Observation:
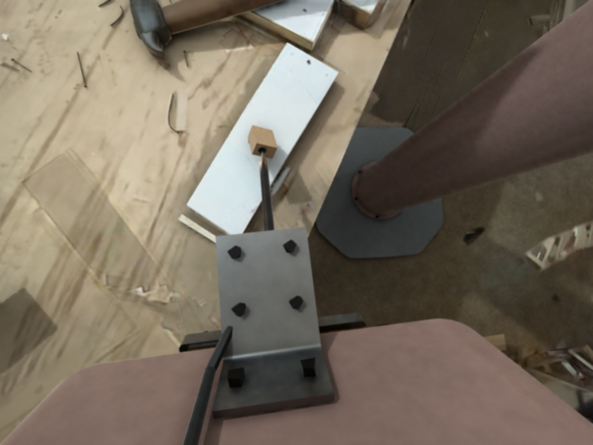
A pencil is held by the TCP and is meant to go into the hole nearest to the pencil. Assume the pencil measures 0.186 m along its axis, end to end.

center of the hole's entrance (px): [262, 150]
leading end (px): [262, 151]
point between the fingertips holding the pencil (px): [274, 287]
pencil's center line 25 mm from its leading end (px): [264, 170]
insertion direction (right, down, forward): [-0.23, -0.77, 0.60]
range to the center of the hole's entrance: 28.3 cm
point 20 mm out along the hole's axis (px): [265, 164]
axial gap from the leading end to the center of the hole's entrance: 1 mm
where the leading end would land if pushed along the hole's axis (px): [262, 151]
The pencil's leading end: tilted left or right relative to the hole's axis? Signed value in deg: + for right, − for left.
6
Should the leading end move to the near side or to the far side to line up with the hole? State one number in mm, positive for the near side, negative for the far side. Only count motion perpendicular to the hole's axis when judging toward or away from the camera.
1
